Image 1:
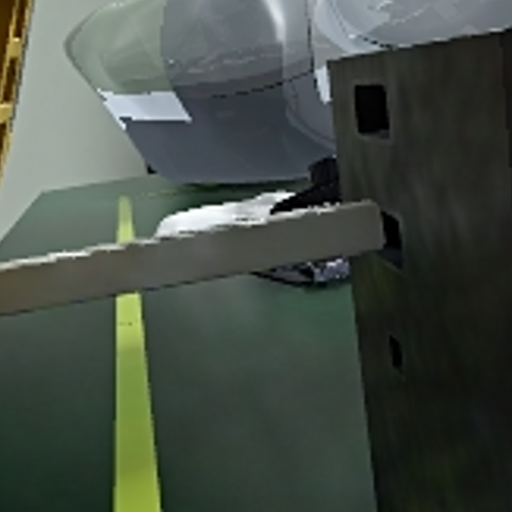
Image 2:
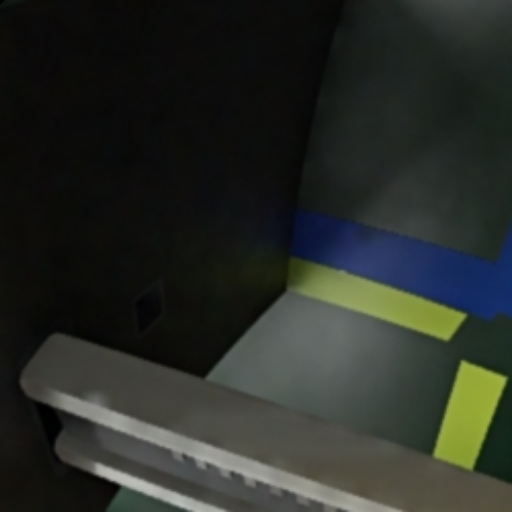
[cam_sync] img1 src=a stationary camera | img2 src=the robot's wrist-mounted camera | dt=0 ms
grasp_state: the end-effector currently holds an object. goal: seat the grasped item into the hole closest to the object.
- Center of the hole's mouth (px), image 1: (383, 235)
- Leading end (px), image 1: (370, 223)
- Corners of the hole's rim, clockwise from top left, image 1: (365, 204), (398, 218), (404, 271), (370, 250)
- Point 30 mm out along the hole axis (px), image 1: (185, 266)
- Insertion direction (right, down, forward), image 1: [0.99, -0.15, -0.07]
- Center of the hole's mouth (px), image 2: (60, 399)
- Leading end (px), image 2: (52, 398)
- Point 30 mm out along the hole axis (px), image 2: (259, 475)
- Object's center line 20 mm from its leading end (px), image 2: (187, 446)
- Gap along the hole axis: 2.8 mm
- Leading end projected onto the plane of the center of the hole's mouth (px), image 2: (37, 392)
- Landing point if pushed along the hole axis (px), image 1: (390, 220)
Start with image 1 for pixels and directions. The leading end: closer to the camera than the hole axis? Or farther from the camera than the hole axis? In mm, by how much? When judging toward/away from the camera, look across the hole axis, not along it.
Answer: 4.5 mm closer
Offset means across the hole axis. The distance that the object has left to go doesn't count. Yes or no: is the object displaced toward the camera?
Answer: Yes
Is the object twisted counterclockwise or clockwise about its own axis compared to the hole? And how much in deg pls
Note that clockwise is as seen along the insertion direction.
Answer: 7.8° counterclockwise
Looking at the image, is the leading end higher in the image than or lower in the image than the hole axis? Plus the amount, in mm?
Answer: 2.2 mm higher
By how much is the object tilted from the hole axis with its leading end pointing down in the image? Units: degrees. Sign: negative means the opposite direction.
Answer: -1.4
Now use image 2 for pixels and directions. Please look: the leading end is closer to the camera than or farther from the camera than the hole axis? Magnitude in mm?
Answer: 5.0 mm closer
